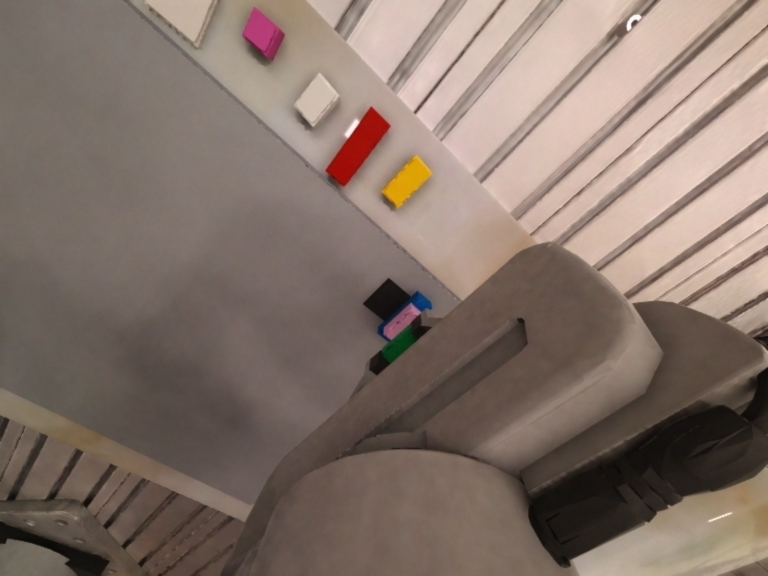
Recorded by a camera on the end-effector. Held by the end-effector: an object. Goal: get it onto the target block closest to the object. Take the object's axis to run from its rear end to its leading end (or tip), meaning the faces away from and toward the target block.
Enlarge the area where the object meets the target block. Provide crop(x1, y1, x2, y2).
crop(370, 290, 470, 390)
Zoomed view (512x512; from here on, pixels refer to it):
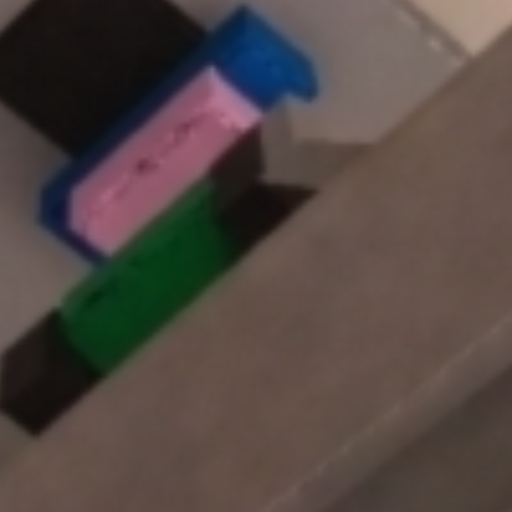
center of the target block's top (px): [177, 200]
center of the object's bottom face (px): [183, 265]
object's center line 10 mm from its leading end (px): [177, 299]
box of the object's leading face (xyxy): [63, 153, 308, 372]
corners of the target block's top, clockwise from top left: [77, 233], [215, 110], [282, 166], [143, 285]
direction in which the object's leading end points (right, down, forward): [0.15, -0.27, 0.95]
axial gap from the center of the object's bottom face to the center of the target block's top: 20 mm
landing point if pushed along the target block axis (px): [178, 187]
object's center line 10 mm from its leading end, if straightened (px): [186, 310]
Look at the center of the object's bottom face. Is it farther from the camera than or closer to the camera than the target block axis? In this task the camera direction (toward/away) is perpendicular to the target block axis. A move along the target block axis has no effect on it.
closer
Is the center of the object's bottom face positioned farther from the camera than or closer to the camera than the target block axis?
closer
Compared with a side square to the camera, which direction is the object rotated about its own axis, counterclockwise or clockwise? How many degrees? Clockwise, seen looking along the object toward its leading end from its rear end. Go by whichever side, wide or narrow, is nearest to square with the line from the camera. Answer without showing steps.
clockwise, 36 deg
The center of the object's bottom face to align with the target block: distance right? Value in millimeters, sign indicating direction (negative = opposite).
0
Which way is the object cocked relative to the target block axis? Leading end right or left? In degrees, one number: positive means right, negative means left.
6
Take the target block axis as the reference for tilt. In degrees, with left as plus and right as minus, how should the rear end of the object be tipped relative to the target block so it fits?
-6°
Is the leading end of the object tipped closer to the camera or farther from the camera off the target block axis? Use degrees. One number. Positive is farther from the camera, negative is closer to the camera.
11
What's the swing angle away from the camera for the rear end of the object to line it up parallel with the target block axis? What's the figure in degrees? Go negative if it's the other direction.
11
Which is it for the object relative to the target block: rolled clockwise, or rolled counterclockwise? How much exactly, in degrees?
clockwise, 1 deg
